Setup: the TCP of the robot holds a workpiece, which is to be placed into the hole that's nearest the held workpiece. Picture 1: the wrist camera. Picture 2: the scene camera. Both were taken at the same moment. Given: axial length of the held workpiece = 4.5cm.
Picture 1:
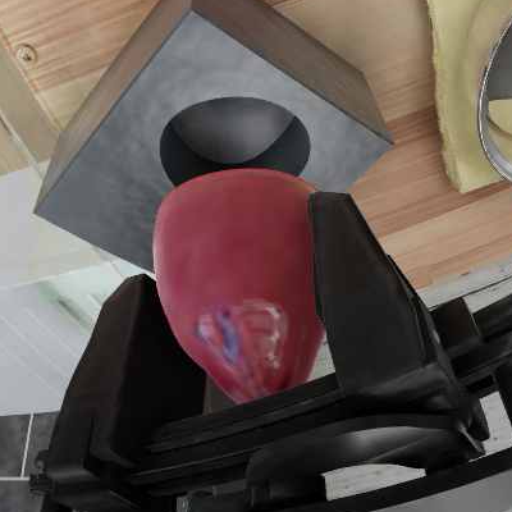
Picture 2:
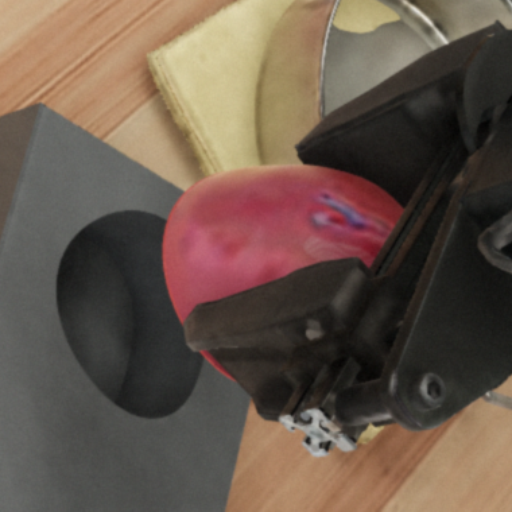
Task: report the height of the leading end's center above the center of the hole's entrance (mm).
32 mm

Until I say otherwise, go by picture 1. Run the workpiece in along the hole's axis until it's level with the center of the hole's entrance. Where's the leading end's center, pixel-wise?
(236,153)

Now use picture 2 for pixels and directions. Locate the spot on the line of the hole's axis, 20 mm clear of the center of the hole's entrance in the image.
(203,298)

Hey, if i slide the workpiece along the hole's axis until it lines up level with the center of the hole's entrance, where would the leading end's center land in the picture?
(138,300)

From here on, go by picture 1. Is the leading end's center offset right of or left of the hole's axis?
Right

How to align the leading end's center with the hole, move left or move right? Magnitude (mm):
Left, 1 mm

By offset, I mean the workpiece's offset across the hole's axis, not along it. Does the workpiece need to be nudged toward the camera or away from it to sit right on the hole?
Away from it

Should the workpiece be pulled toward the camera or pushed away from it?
pushed

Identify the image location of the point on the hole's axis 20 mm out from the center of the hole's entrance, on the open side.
(237,208)

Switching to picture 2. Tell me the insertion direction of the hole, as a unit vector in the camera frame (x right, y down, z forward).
[-0.63, 0.18, 0.75]

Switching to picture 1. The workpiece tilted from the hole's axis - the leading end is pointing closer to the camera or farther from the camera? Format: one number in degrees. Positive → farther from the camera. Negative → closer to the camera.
-1

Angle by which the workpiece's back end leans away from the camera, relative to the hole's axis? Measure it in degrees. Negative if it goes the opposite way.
1

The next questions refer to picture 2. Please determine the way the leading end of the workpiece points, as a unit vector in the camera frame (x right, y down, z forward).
[-0.64, 0.16, 0.75]

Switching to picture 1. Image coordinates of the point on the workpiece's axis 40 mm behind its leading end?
(256,383)

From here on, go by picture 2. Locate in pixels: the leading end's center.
(242,277)

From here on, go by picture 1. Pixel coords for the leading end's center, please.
(242,234)

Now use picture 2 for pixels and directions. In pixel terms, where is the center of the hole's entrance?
(139,312)

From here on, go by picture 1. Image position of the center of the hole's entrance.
(234,160)

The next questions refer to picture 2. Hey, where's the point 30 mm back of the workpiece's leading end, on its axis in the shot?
(354,256)

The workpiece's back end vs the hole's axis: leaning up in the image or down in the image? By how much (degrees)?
Down, 1°

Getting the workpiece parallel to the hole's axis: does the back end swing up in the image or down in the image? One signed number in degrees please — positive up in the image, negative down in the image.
1
